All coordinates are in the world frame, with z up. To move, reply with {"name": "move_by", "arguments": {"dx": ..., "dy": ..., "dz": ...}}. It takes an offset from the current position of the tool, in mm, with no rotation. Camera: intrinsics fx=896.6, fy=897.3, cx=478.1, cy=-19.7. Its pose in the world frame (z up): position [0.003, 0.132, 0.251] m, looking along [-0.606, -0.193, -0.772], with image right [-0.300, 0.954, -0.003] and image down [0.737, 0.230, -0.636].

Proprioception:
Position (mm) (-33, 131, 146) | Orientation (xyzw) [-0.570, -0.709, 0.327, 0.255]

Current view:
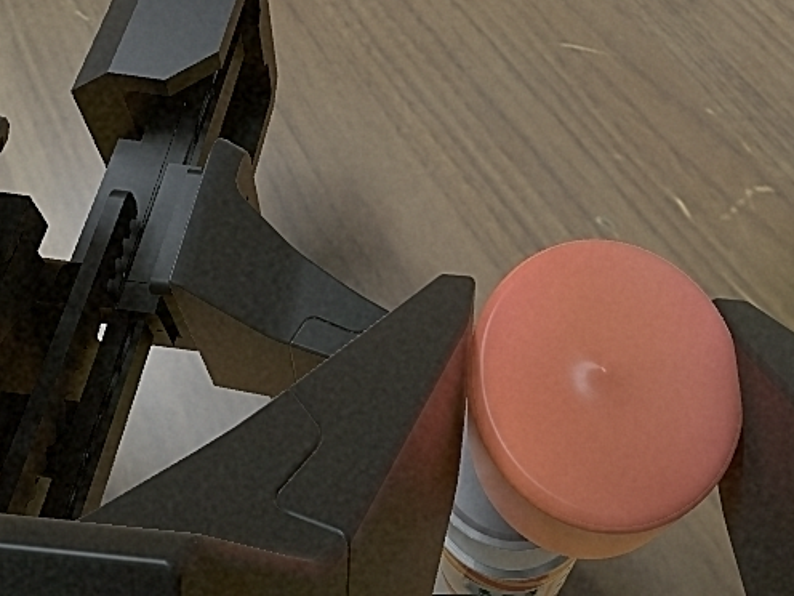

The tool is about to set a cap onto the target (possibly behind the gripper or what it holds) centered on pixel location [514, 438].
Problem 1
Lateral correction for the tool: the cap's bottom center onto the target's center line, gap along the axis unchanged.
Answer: {"name": "move_by", "arguments": {"dx": 2, "dy": -8, "dz": 0}}
